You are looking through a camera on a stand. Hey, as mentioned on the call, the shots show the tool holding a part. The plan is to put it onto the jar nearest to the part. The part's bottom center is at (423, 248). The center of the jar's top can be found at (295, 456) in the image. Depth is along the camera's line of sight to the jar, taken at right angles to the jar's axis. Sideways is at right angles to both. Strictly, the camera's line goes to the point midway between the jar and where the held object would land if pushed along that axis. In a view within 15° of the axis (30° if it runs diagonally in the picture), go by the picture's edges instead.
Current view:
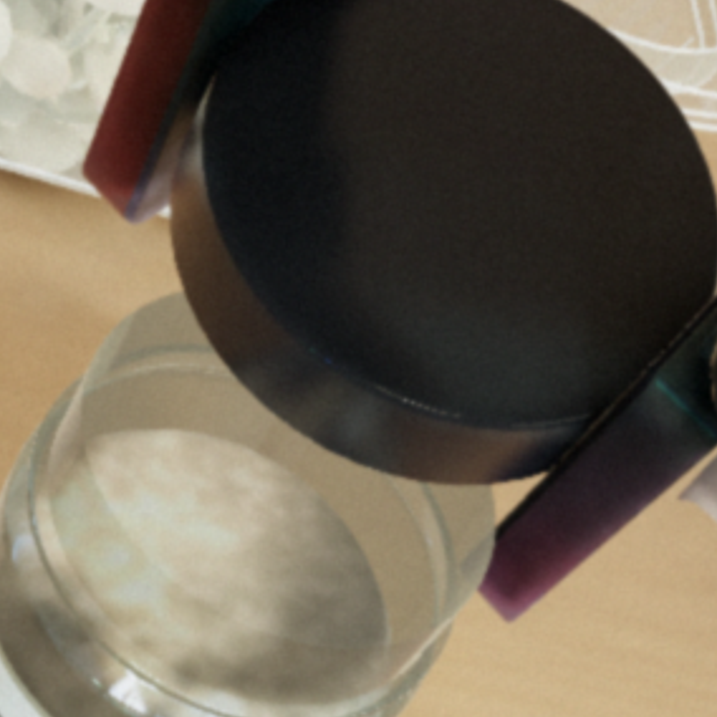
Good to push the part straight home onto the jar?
No. Tilt the part's upper end 14.7 deg away from the camera, pivoting on its bottom. Shift the part 19.6 mm towards the camera. Then slide it straight on.
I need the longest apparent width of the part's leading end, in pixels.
523 px
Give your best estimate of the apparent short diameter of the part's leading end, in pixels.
422 px
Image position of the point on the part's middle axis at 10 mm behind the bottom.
(467, 182)
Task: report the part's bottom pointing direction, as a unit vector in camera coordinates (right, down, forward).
[-0.23, 0.38, 0.90]
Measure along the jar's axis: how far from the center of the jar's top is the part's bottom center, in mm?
8.8 mm
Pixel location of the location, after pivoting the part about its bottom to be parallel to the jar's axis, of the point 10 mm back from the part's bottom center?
(479, 162)
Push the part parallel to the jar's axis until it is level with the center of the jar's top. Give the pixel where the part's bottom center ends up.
(378, 318)
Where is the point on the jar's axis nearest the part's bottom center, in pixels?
(340, 387)
